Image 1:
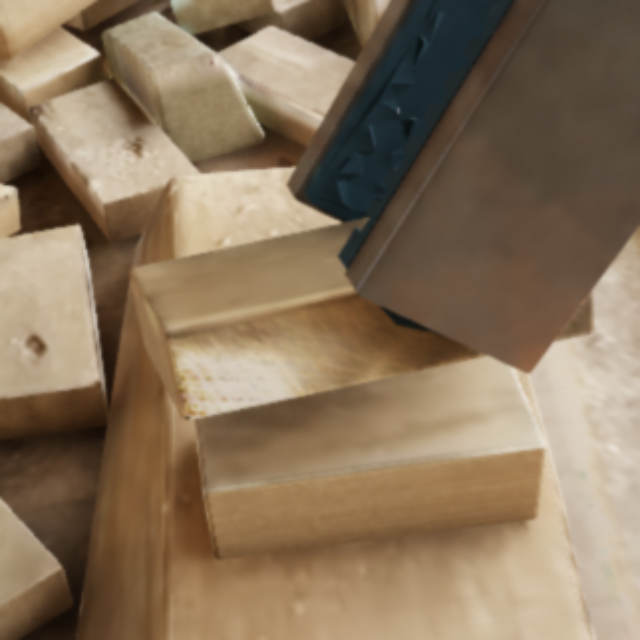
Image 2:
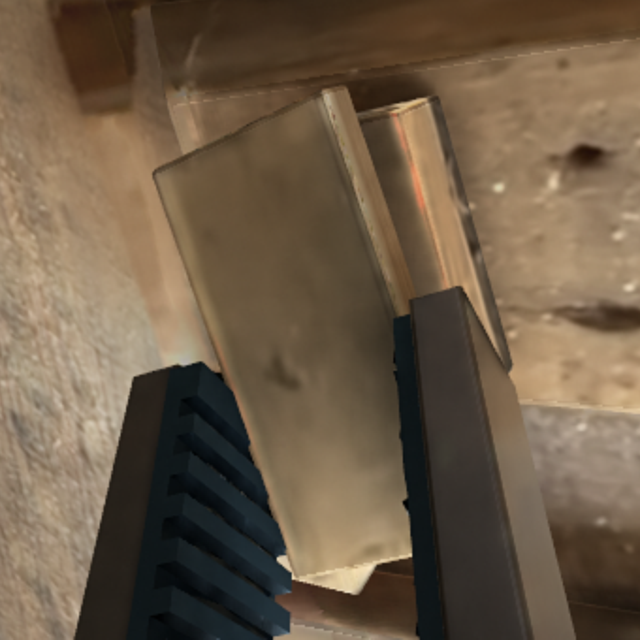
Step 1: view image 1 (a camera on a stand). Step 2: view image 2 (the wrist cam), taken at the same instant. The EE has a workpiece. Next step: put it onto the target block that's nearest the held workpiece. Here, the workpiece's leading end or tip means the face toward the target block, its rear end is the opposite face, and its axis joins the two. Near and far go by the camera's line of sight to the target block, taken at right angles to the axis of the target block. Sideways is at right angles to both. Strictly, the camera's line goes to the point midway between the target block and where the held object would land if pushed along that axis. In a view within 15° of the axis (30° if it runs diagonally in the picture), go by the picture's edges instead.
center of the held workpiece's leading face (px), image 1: (354, 343)
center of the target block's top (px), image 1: (354, 403)
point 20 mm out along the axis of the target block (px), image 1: (350, 291)
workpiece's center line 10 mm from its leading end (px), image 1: (345, 273)
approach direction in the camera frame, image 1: [0.19, 0.73, 0.65]
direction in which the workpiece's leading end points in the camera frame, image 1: [0.22, 0.89, 0.41]
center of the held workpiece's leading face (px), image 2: (331, 307)
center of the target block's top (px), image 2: (365, 274)
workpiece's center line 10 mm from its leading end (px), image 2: (311, 336)
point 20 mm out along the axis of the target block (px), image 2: (289, 337)
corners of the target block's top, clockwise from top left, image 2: (252, 140), (399, 105), (486, 419), (334, 424)
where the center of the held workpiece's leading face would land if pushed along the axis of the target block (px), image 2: (368, 276)
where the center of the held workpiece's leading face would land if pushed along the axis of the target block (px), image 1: (356, 400)
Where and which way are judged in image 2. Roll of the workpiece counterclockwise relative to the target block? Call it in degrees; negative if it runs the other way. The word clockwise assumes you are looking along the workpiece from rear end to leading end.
4
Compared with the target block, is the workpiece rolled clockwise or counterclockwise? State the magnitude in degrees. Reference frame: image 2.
4° counterclockwise
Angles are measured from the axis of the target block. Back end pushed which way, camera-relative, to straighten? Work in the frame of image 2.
Away from the camera.
